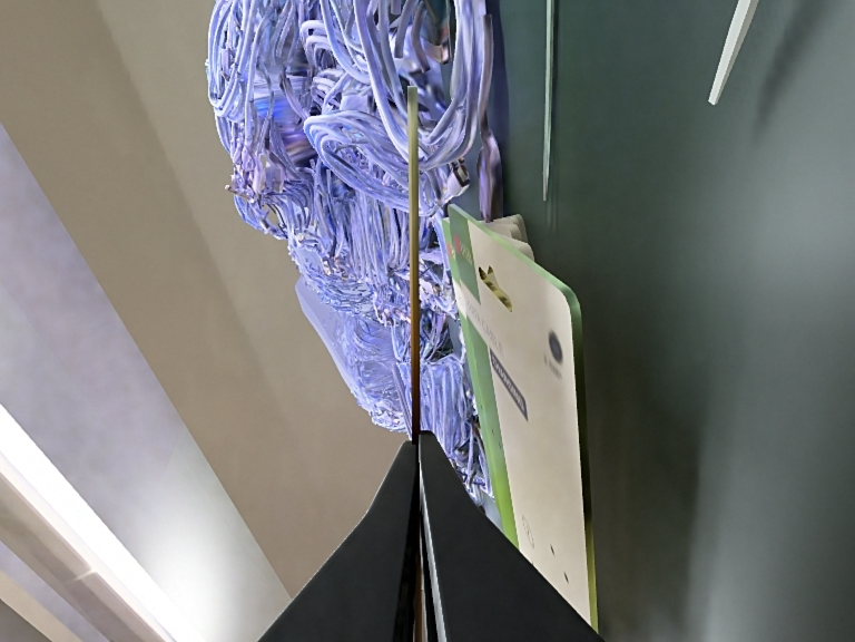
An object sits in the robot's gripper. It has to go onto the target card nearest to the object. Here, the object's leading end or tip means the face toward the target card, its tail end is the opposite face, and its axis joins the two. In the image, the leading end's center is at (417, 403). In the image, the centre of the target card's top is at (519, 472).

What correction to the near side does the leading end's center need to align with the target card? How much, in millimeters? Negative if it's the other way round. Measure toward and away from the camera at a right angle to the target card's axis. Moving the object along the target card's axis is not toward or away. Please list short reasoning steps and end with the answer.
Leading end at (417, 403), target card at (519, 472)
Gap along the axis ≈ 30.3 mm
Pushed straight on, it lands at (499, 381)
Its miss has a component of 8.5 px to the near side
Scale that way ≈ 0.54 px/mm
Offset = 8.5 / 0.54 = 15.7 mm
Final answer: -15.7

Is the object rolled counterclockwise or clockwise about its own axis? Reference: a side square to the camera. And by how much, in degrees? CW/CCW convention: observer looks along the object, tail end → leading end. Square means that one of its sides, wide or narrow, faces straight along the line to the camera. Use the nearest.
25 degrees clockwise

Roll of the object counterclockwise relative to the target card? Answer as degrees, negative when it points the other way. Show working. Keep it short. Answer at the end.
Across its leading end, its midline runs from (415, 120) to (419, 615)
Matched to the target card, that would run from (415, 114) to (419, 581)
So it's rolled about 10° counterclockwise
Final answer: +10

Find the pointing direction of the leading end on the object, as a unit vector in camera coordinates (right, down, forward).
[1.00, -0.01, 0.03]

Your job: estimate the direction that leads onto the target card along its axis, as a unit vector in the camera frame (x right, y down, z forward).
[0.96, -0.25, 0.09]
